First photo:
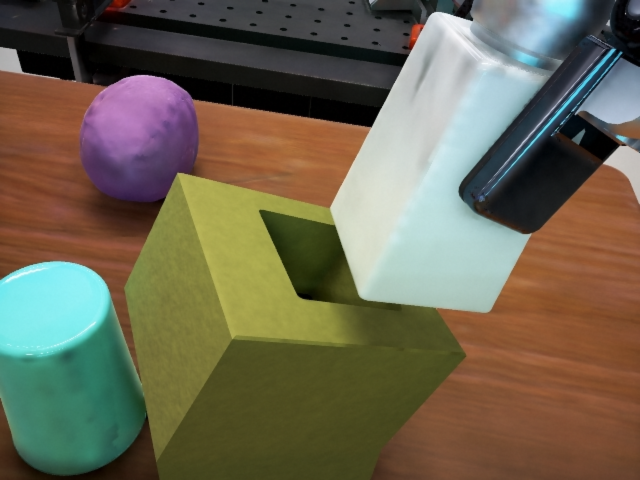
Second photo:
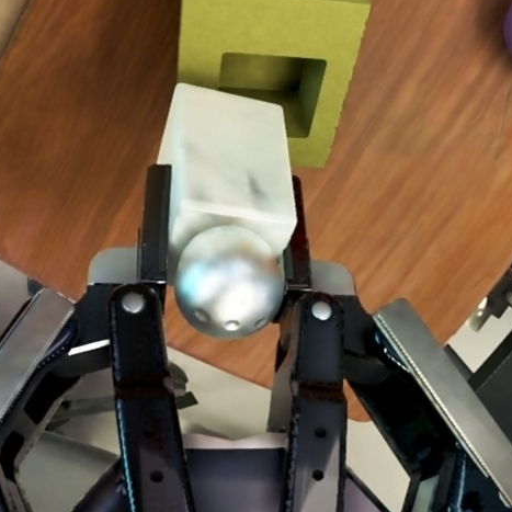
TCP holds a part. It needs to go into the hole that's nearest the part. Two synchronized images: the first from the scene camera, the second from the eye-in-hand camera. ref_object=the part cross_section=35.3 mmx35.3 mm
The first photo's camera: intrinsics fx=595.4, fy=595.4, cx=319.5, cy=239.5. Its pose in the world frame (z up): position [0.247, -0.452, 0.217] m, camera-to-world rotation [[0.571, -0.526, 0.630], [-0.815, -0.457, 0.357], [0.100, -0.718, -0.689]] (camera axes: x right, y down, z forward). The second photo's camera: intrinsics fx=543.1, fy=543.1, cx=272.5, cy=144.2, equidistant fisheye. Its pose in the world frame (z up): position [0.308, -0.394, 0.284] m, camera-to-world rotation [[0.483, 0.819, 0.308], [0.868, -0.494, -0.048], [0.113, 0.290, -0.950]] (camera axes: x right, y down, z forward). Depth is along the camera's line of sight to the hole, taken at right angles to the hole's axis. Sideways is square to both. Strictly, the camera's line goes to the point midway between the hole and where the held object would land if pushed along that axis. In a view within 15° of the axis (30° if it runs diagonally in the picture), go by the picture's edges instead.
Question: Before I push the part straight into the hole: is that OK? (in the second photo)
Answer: No. Tilt the part's tail end 2.3° left and 11.0° away from the camera, pivoting on its leading end. Roll it 10.6° counterclockwise, as seen from its tail end. Move the part 19 mm right and 2 mm toward the camera. Then push it straight in.
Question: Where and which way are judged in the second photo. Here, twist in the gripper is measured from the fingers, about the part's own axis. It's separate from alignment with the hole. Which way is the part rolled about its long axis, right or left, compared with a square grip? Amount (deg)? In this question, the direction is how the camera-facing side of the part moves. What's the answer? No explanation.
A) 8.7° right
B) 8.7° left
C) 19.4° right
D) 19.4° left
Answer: A
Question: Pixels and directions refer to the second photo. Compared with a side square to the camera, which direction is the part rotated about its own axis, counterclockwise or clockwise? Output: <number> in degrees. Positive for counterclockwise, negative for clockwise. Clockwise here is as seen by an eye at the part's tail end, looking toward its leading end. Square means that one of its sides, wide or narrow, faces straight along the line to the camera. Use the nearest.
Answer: -18.3
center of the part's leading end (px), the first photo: [405, 259]
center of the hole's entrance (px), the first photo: [330, 259]
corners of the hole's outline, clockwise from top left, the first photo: [257, 208], [354, 229], [404, 311], [298, 298]
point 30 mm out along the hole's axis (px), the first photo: [386, 176]
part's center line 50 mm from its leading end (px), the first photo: [499, 80]
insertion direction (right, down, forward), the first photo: [-0.48, 0.74, 0.47]
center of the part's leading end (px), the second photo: [216, 139]
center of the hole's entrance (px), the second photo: [268, 98]
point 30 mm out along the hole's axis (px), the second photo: [276, 156]
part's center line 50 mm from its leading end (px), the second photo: [224, 238]
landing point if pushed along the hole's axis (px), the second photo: [216, 105]
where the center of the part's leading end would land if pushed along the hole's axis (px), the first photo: [369, 307]
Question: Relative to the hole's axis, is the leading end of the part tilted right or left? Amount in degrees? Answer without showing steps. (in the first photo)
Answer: right, 8.1°
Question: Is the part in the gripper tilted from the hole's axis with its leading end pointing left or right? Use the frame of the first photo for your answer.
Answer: right
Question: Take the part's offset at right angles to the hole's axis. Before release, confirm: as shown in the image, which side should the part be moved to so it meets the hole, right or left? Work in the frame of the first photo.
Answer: Left
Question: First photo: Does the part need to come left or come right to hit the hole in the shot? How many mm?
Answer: Left, 16 mm
